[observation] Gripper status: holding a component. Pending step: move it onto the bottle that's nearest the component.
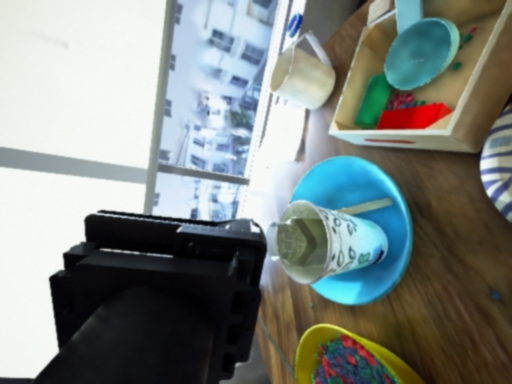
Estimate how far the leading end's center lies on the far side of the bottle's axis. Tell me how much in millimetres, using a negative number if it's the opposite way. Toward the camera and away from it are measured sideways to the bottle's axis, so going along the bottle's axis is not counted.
14.7
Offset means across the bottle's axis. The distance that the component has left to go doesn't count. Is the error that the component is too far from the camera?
Yes
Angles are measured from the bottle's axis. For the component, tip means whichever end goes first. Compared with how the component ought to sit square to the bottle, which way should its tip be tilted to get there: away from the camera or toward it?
Toward it
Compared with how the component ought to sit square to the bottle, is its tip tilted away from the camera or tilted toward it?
Away from the camera
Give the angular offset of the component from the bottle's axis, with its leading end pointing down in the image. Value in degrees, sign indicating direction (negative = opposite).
-9
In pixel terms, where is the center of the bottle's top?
[274, 240]
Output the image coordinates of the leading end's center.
[254, 242]
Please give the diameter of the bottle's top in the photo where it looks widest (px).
39
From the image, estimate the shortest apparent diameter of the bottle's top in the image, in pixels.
20
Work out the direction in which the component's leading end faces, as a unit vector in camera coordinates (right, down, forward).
[0.83, 0.01, 0.56]
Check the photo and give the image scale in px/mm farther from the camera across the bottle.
0.5
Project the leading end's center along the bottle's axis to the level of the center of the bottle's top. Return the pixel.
[267, 242]
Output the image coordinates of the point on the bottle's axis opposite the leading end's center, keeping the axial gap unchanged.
[260, 240]
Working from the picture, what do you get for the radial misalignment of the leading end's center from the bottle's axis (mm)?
14.9
